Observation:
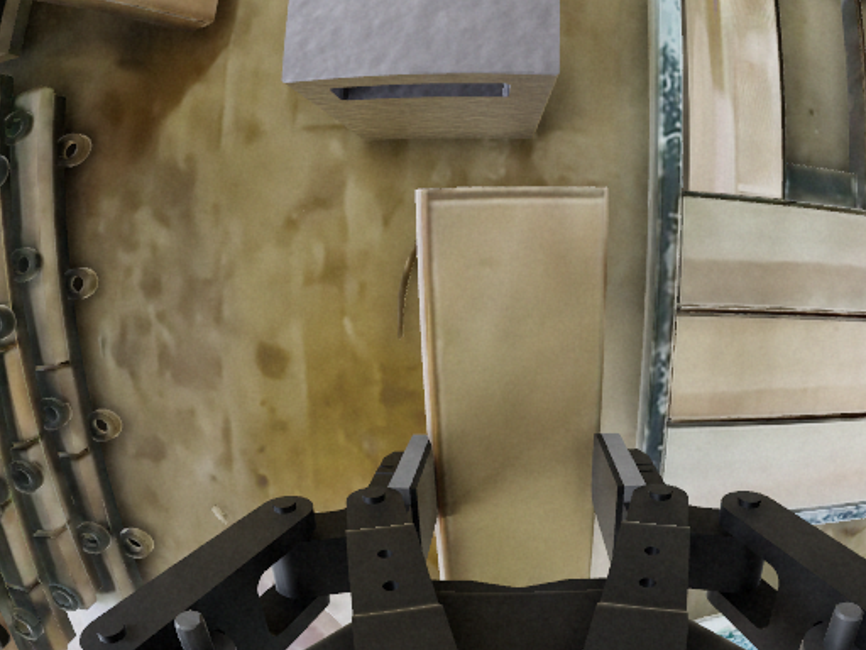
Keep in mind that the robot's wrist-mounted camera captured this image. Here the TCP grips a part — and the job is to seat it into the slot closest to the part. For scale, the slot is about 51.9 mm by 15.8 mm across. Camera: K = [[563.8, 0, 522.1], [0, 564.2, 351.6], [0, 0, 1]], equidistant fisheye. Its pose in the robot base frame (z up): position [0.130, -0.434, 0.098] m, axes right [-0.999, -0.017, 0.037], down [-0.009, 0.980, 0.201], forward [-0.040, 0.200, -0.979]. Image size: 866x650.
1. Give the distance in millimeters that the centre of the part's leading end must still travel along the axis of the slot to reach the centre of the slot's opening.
31.0 mm

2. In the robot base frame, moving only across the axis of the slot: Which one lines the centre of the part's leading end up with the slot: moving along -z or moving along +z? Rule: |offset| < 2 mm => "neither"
-z

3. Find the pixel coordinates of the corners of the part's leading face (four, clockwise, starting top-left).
[414, 189], [591, 187], [610, 187], [421, 189]

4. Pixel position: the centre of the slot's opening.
[420, 90]

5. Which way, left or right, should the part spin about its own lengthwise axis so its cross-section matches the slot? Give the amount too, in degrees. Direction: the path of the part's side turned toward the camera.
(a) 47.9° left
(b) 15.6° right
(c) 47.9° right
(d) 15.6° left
d

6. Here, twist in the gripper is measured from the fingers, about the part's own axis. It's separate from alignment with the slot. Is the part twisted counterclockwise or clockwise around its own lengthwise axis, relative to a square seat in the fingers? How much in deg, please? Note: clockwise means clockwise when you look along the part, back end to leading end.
clockwise, 17.4°

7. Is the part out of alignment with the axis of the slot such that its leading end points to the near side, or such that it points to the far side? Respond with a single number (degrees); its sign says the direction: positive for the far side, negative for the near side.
-5.5

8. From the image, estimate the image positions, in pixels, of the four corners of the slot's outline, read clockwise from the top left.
[327, 88], [510, 83], [508, 97], [342, 100]

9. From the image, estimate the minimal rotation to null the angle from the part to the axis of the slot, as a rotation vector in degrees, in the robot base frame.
[6, 0, -1]

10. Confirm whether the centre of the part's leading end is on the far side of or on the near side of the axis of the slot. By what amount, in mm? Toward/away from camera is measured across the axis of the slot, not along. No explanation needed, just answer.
near side, 24.5 mm

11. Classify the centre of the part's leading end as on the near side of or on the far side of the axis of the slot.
near side

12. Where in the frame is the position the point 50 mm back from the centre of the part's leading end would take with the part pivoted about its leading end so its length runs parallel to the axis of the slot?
[510, 383]

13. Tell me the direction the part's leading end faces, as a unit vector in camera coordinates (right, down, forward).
[0.00, -0.96, -0.30]

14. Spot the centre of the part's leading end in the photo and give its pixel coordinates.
[513, 186]

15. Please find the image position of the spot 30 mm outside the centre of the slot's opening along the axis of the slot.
[418, 190]

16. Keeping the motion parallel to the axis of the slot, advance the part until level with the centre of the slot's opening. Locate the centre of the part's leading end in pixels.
[516, 68]

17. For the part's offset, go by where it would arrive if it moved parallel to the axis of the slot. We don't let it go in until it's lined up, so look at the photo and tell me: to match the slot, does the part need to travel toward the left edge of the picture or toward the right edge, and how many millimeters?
Toward the left edge, 25.6 mm

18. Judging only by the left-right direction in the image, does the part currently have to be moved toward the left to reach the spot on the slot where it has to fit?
Yes

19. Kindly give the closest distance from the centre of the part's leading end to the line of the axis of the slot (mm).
35.4 mm
